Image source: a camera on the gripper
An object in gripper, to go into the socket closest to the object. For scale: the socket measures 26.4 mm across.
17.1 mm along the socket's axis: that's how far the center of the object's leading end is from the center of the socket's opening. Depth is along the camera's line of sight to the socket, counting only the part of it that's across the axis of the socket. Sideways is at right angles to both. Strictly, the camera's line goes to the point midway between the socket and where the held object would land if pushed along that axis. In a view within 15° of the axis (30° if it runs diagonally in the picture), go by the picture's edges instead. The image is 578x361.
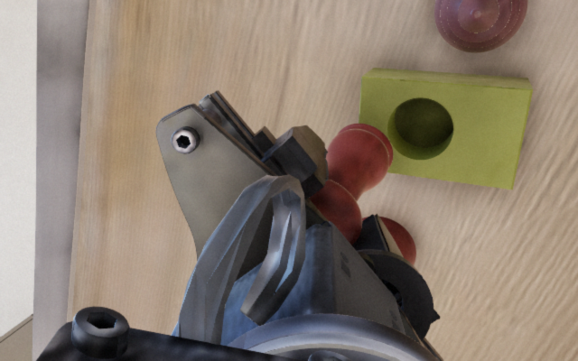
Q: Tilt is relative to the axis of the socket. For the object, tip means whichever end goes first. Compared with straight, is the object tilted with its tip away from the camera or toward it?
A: It's tilted with its tip toward the camera.
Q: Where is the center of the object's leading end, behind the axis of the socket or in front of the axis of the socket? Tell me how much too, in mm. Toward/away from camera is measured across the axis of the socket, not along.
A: behind, 14 mm
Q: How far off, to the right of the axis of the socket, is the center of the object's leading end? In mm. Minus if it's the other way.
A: -15
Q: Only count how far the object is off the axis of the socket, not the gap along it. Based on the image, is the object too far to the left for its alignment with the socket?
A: Yes
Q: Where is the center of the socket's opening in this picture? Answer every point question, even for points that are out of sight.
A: (419, 129)
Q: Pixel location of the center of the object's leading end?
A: (363, 150)
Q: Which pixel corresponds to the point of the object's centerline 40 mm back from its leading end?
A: (326, 205)
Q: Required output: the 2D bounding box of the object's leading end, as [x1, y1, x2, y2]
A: [335, 122, 393, 176]
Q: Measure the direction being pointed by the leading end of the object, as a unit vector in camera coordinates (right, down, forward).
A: [0.43, -0.52, 0.74]
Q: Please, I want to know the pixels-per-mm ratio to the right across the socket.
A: 2.5
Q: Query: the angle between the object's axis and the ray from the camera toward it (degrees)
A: 34 degrees
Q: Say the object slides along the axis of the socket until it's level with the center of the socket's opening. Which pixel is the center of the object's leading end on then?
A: (372, 138)
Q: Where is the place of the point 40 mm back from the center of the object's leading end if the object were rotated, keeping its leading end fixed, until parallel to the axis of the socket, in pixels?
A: (336, 186)
